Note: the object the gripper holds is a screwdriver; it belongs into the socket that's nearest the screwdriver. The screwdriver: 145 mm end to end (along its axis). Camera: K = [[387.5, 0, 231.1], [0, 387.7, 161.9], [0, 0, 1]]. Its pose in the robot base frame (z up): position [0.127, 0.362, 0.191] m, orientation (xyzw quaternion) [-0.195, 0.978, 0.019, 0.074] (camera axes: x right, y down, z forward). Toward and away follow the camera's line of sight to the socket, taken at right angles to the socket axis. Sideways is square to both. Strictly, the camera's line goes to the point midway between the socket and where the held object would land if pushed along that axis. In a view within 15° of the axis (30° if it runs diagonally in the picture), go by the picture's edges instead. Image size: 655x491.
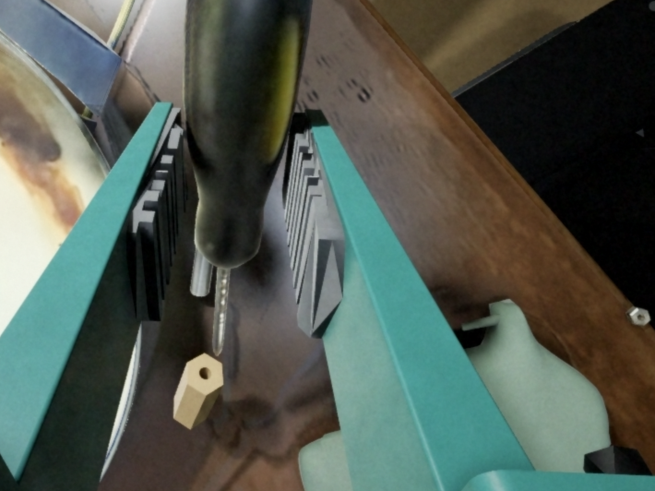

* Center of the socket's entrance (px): (205, 373)
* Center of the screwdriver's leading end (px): (216, 354)
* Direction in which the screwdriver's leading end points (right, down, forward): [-0.08, 0.84, 0.54]
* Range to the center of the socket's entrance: 17.8 cm
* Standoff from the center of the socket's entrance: 11.1 mm
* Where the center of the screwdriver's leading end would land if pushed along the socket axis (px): (210, 368)
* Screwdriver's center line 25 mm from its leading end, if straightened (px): (232, 318)
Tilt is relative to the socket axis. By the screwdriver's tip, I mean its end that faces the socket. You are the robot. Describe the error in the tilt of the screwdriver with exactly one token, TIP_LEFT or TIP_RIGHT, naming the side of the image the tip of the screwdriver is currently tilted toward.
TIP_RIGHT
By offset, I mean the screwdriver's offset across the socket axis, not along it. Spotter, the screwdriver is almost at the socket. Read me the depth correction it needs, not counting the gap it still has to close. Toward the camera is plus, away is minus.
+2.8 mm
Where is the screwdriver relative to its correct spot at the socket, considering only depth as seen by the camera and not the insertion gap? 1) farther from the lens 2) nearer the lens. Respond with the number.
1
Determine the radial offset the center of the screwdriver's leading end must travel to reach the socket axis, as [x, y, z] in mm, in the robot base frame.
[1.3, 1.4, 2.4]
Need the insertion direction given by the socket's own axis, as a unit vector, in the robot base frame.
[0.00, 0.86, -0.51]
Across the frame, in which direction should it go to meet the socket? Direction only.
left
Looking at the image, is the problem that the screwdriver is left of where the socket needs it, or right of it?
It's right of it.
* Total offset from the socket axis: 3.1 mm
